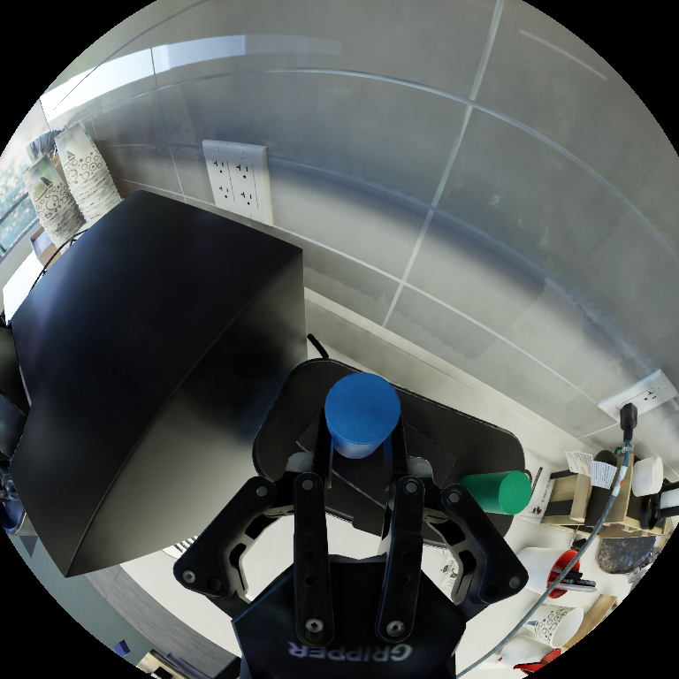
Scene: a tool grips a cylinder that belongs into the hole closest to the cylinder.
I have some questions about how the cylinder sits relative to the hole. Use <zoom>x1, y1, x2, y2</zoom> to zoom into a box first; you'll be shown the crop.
<zoom>300, 390, 410, 500</zoom>
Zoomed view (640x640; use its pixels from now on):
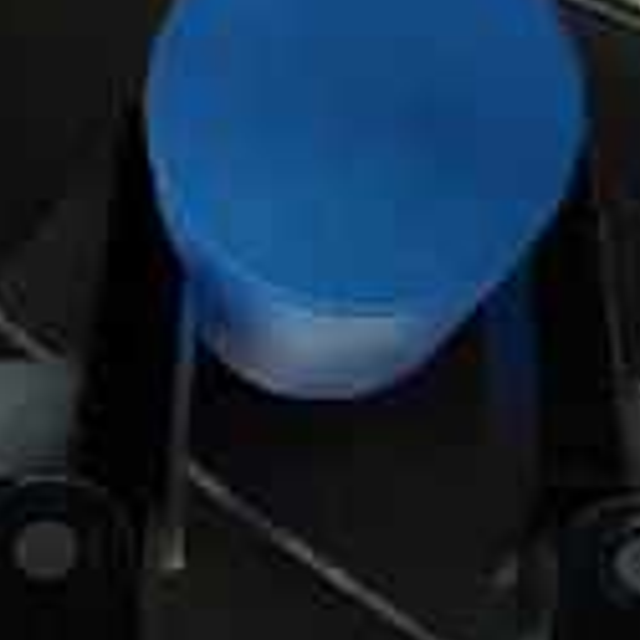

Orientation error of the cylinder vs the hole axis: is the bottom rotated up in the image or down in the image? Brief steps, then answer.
Bottom at (324, 257)
50 mm back along its center line: (357, 143)
If it were straight, that would be at (414, 161)
The difference has a component of 19.0 px up in the image
At about 12.67 px/mm, that's 19.0 / 12.67 = 1.5 mm
Its rear end leans asin(1.5 / 50) = 2° that way, so its bottom points down in the image
Final answer: down

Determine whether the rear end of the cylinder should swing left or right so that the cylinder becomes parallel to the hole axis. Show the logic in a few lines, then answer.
Bottom at (324, 257)
50 mm back along its center line: (357, 143)
If it were straight, that would be at (414, 161)
The difference has a component of 55.9 px left
At about 12.92 px/mm, that's 55.9 / 12.92 = 4.3 mm
Its rear end leans asin(4.3 / 50) = 5° that way, so its bottom points right
Final answer: right

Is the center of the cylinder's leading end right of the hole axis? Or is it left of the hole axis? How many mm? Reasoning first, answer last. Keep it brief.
Bottom at (324, 257), hole at (295, 260)
Gap along the axis ≈ 6.4 mm
Pushed straight in, it lands at (316, 265)
Its miss has a component of 20.8 px right
Scale that way ≈ 8.98 px/mm
Offset = 20.8 / 8.98 = 2.3 mm
Final answer: right, 2.3 mm

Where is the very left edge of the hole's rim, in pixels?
(144, 258)

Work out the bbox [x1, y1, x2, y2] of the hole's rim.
[145, 118, 441, 406]

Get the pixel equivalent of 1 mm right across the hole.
9.0
